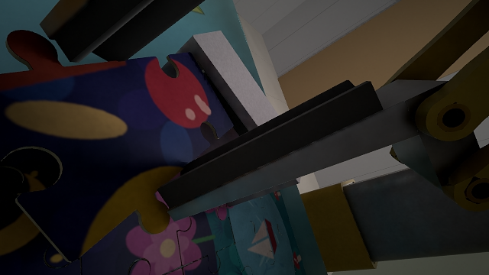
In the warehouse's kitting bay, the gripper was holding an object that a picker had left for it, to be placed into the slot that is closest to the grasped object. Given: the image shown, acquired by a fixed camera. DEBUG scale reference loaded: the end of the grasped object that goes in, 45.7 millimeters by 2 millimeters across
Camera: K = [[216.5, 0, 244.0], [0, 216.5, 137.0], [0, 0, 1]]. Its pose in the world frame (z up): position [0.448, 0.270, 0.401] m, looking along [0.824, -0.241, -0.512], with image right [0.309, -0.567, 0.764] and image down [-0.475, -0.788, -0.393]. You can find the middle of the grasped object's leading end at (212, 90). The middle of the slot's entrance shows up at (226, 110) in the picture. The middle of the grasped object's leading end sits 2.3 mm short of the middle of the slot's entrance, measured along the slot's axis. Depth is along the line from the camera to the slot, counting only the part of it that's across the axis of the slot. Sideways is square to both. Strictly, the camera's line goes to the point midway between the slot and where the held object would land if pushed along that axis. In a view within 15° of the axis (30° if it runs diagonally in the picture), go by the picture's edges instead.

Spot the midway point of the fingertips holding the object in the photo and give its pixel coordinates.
(132, 125)

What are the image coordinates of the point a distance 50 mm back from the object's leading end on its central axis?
(142, 121)

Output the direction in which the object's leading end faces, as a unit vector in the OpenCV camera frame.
[0.37, -0.40, 0.84]

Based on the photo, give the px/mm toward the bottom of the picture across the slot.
1.7

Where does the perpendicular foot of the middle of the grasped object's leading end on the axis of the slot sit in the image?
(225, 111)

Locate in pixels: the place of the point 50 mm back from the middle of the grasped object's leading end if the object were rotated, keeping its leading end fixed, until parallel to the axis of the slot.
(152, 132)

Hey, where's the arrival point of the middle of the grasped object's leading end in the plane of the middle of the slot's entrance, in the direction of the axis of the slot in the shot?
(213, 89)

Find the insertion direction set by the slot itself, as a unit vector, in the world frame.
[1.00, 0.00, 0.00]

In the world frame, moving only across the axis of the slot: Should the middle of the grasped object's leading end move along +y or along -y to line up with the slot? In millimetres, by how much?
-y, 13.6 mm

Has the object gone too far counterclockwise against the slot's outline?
No

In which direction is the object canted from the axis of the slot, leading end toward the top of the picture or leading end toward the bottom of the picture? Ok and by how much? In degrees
Down, 6°

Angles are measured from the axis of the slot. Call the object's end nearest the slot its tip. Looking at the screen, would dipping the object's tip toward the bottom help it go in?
No

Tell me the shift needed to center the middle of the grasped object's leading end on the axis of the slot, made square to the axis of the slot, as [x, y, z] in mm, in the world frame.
[0.0, -13.6, -1.1]

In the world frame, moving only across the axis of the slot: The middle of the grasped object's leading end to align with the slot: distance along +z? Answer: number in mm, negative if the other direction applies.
-1.1

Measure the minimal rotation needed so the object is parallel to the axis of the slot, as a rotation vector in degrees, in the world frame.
[0, 1, 6]

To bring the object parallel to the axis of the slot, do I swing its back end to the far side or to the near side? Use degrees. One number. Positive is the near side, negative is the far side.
0
